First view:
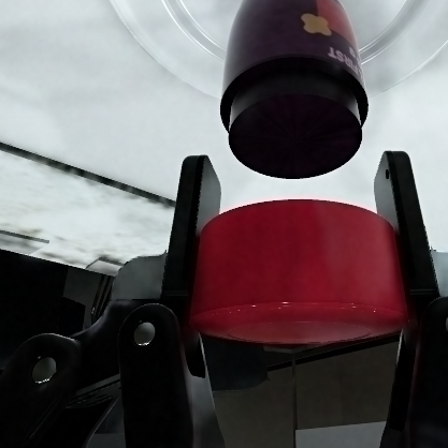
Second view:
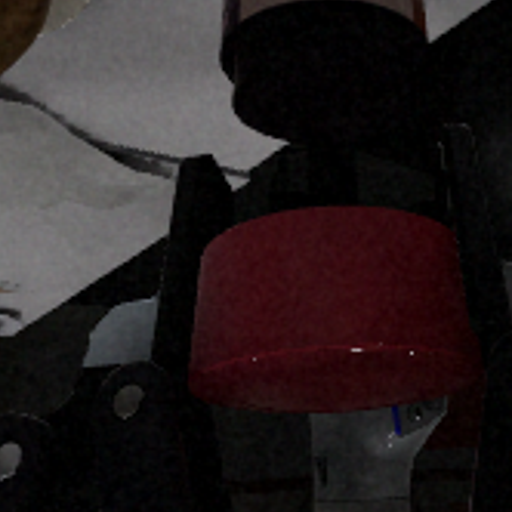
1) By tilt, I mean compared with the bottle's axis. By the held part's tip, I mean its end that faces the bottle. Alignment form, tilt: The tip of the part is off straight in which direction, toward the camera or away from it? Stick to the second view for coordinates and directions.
The tip is off straight by 5° away from the camera.
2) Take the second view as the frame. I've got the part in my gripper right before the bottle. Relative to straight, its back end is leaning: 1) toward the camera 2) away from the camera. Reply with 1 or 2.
1
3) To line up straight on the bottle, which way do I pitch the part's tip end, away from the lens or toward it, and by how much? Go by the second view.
Toward the lens, 5°
